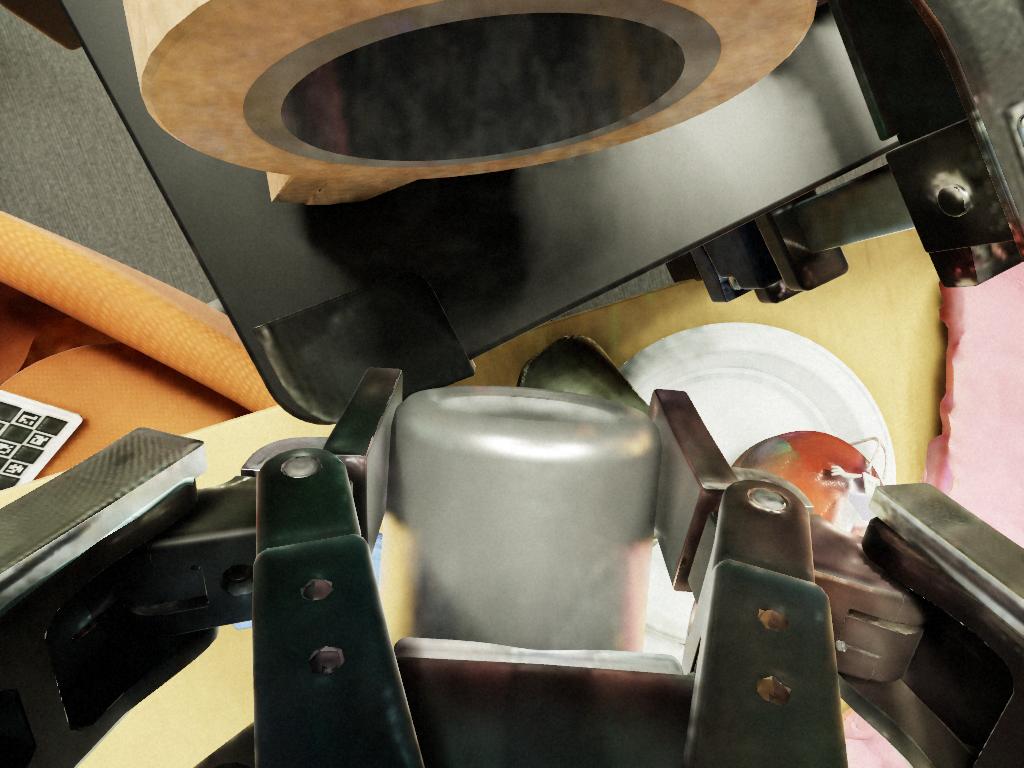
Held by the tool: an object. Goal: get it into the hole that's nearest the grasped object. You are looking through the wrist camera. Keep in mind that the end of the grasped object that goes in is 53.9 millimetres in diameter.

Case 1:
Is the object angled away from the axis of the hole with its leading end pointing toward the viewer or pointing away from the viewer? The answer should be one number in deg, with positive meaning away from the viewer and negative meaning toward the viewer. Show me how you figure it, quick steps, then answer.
If it were straight, the object would be seen about 98° from end-on
It's seen about 99° from end-on
Its back end leans 99 - 98 = 1° away from the viewer, so its leading end points toward the viewer
Final answer: -1

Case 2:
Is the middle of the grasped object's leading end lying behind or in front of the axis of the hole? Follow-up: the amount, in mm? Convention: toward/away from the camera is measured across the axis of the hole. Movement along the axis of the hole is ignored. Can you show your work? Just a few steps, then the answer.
Leading end at (528, 401), hole at (484, 107)
Gap along the axis ≈ 49.2 mm
Pushed straight in, it lands at (494, 146)
Its miss has a component of 39.3 px away from the viewer
Scale that way ≈ 1.68 px/mm
Offset = 39.3 / 1.68 = 23.4 mm
Final answer: Behind, 23.4 mm

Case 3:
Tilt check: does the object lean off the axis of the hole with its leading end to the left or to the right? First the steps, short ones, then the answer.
Leading end at (528, 401)
30 mm back along its center line: (516, 545)
If it were straight, that would be at (548, 545)
The difference has a component of 31.4 px to the left
At about 4.88 px/mm, that's 31.4 / 4.88 = 6.4 mm
Its back end leans asin(6.4 / 30) = 12° that way, so its leading end points to the right
Final answer: Right
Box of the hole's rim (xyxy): [282, 13, 684, 160]
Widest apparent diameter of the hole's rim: 406 px
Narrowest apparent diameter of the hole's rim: 137 px
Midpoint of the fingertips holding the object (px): (524, 416)
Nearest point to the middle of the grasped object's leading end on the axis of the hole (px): (527, 422)
